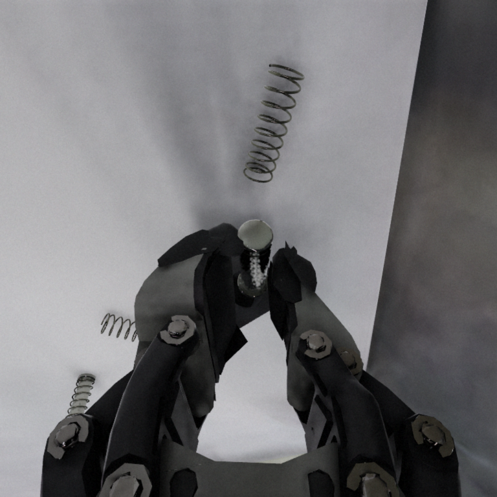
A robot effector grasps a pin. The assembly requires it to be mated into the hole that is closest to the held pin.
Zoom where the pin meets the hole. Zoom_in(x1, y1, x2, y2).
zoom_in(160, 200, 330, 370)
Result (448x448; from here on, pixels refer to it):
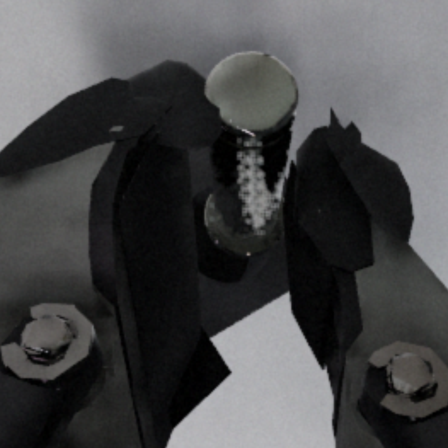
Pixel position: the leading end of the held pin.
(246, 218)
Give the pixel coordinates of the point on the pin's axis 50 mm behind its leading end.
(250, 117)
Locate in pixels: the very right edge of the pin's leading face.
(286, 217)
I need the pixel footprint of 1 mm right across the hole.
4.7
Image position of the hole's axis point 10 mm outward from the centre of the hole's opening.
(241, 221)
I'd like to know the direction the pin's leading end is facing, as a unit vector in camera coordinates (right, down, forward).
[0.00, 0.38, 0.93]
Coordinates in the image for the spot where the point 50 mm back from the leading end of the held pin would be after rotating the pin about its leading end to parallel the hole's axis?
(353, 133)
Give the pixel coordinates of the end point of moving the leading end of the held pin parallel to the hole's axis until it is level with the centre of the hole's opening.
(228, 231)
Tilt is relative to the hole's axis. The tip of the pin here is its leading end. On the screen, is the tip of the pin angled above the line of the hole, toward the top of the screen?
No
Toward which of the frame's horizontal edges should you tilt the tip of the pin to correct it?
Toward the top edge
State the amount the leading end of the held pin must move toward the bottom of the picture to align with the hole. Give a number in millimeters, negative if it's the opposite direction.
0.2
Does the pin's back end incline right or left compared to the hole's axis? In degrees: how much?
left, 16°
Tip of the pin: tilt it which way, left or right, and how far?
16° to the left
